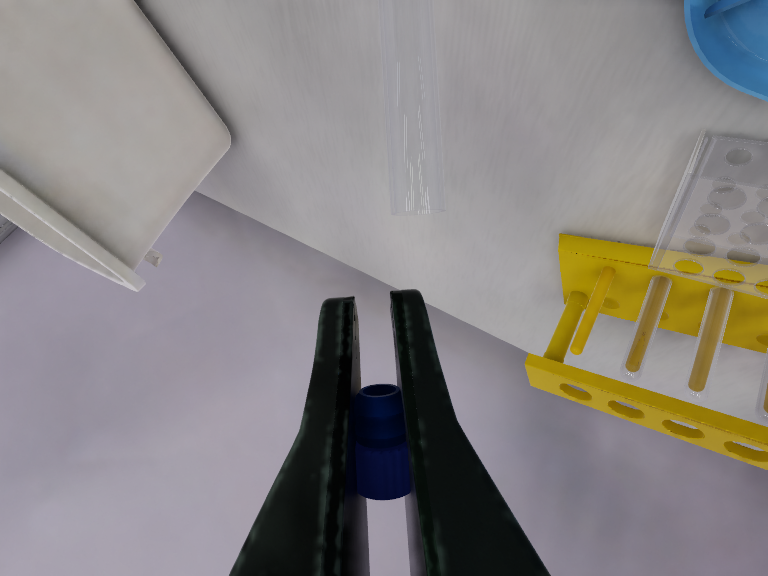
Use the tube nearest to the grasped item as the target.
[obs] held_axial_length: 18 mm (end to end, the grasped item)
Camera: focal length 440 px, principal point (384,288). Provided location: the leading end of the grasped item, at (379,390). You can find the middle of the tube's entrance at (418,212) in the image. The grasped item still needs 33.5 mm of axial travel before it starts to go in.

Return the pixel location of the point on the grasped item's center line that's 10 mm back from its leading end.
(383,442)

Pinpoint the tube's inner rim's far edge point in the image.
(417,214)

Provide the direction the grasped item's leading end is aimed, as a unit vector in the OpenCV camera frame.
[-0.07, -0.99, -0.09]

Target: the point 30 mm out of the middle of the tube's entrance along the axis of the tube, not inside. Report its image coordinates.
(426,347)

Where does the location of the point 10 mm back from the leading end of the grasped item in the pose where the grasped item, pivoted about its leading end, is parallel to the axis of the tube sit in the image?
(383,442)

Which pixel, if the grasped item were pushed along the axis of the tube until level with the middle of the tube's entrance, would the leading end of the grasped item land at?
(366,207)

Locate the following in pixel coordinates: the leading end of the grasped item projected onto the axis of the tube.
(427,362)

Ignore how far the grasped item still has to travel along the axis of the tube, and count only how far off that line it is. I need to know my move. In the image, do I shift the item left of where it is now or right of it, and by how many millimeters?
Right of it, 10.0 mm

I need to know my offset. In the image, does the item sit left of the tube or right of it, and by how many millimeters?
Left of it, 10.0 mm

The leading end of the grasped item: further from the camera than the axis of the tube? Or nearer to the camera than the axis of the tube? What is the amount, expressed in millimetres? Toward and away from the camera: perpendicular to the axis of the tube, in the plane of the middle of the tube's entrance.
17.9 mm nearer
